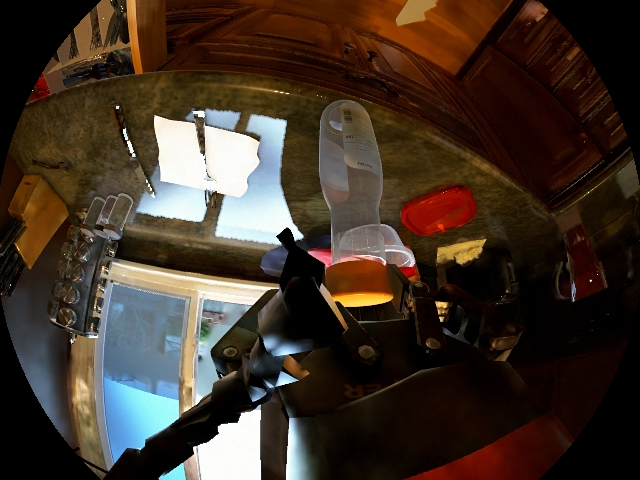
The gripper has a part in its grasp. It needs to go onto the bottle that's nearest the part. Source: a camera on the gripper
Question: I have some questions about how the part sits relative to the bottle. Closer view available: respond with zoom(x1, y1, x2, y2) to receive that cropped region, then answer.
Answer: zoom(300, 230, 410, 340)
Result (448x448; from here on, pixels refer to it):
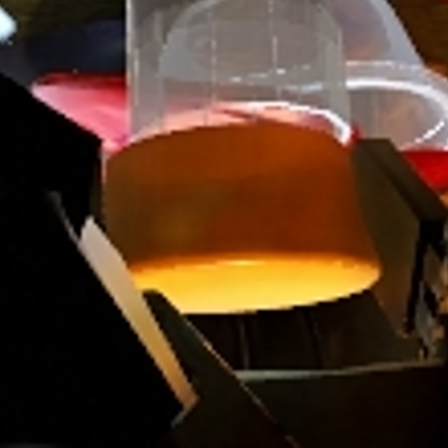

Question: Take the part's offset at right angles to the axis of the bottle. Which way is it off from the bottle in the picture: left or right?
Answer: Left

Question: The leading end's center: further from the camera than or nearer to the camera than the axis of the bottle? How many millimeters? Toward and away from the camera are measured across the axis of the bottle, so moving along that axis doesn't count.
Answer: Can't tell exactly from this view: somewhere between 4 mm nearer and 6 mm further. A closer look or another angle would help.

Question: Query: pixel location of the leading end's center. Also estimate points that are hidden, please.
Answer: (227, 165)

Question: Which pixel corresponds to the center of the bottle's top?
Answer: (240, 143)

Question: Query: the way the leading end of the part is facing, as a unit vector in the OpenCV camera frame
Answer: [0.00, -0.90, 0.43]

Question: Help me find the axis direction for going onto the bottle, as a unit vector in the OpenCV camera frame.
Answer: [0.01, -0.90, 0.43]

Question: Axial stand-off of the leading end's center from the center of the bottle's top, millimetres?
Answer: 3 mm

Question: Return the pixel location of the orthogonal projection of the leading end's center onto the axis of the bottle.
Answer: (241, 159)

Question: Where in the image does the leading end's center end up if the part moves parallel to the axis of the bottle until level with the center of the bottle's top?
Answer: (226, 149)
